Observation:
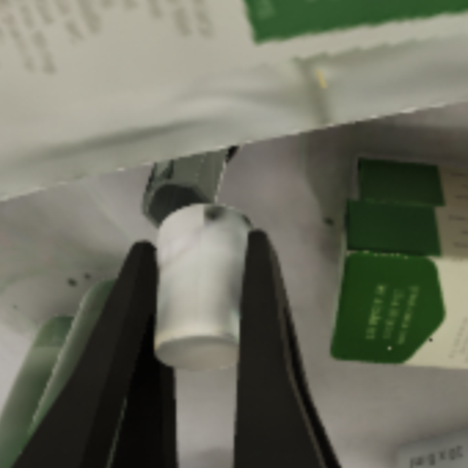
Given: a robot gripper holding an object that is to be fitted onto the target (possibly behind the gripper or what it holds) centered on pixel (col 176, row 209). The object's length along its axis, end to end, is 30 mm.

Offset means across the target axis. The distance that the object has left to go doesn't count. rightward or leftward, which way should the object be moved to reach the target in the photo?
leftward

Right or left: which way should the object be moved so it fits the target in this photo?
left

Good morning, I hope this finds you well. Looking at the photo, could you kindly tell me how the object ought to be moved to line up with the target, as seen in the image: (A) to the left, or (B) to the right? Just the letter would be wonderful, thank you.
A

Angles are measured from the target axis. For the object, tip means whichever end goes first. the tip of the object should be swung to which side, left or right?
right

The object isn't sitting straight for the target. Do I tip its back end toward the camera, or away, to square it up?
Toward
